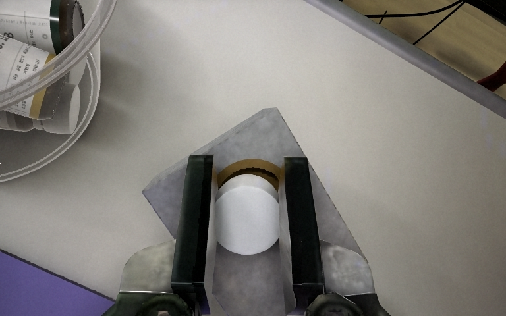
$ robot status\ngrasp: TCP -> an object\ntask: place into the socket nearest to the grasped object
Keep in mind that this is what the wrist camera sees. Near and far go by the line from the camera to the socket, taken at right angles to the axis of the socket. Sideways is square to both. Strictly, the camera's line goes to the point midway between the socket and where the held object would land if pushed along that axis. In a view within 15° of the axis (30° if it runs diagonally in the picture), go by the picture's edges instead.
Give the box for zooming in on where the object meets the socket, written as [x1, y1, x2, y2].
[160, 110, 320, 270]
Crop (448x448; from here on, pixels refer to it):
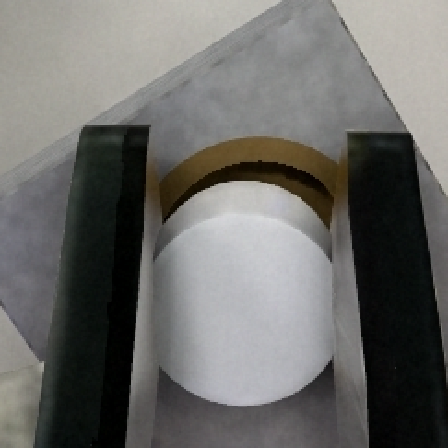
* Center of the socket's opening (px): (257, 264)
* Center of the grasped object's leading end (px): (245, 266)
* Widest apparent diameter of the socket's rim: 209 px
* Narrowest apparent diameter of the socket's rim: 200 px
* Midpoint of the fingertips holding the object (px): (244, 180)
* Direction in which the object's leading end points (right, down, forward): [0.01, -0.22, 0.97]
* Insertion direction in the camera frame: [-0.12, -0.12, 0.99]
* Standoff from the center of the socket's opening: 2.5 mm
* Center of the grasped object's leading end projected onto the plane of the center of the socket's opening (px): (243, 261)
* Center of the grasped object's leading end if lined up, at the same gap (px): (260, 269)
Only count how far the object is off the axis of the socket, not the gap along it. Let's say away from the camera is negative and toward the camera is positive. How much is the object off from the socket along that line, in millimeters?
+1.1 mm
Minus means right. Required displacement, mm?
-1.4 mm
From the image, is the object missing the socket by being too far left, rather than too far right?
Yes
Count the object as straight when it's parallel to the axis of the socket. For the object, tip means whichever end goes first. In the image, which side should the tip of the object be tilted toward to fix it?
Left
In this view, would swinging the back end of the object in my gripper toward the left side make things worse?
Yes
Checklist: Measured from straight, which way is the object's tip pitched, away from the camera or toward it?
The tip is pitched 3° toward the camera.
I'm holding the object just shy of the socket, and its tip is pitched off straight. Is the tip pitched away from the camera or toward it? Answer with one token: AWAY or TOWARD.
TOWARD
